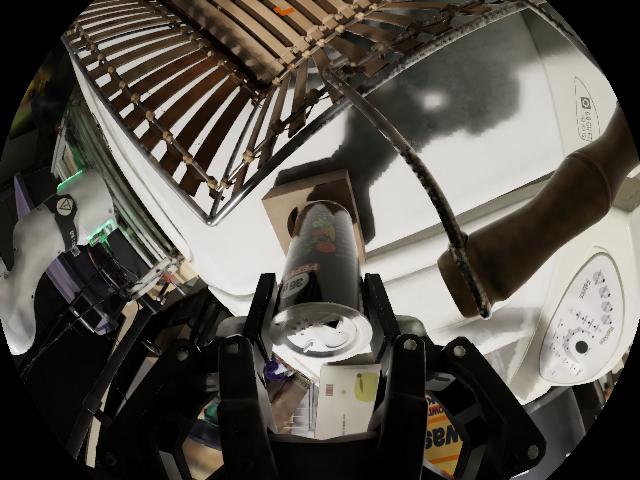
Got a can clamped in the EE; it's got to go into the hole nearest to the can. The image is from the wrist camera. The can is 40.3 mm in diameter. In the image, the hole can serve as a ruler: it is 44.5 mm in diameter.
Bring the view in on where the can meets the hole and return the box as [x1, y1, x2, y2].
[180, 90, 420, 330]
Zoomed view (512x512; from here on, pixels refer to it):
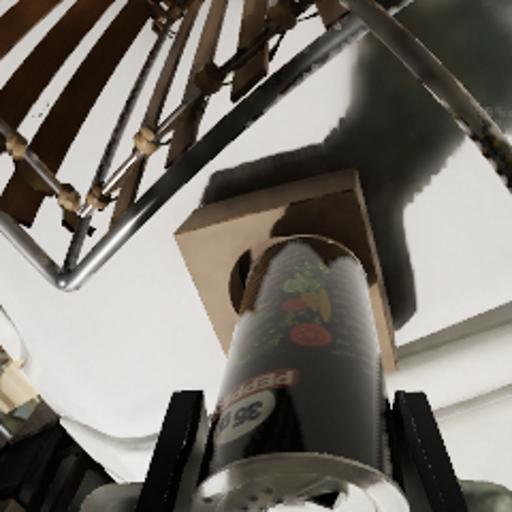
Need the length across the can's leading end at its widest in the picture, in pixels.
121 px
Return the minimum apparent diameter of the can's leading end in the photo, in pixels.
107 px
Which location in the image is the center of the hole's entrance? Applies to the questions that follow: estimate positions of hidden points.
[288, 293]
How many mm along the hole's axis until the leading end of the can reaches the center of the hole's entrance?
11.7 mm
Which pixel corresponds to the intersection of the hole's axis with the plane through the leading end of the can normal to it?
[284, 310]
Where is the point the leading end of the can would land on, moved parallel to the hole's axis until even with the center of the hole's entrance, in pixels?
[309, 274]
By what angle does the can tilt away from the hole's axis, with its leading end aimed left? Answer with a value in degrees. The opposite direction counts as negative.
4
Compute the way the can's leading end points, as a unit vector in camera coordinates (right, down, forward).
[0.03, -0.51, 0.86]
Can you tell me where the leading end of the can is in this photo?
[306, 291]
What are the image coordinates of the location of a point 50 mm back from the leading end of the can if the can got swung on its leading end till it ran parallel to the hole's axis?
[287, 390]
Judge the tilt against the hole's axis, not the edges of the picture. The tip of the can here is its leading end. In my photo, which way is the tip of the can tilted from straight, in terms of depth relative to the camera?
Away from the camera
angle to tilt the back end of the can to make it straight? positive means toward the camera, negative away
-3°
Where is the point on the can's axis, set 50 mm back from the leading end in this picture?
[303, 386]
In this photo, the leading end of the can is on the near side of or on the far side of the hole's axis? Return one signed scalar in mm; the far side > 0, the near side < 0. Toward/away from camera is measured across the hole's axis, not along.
-9.4
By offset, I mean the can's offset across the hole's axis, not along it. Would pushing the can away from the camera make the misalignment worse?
No
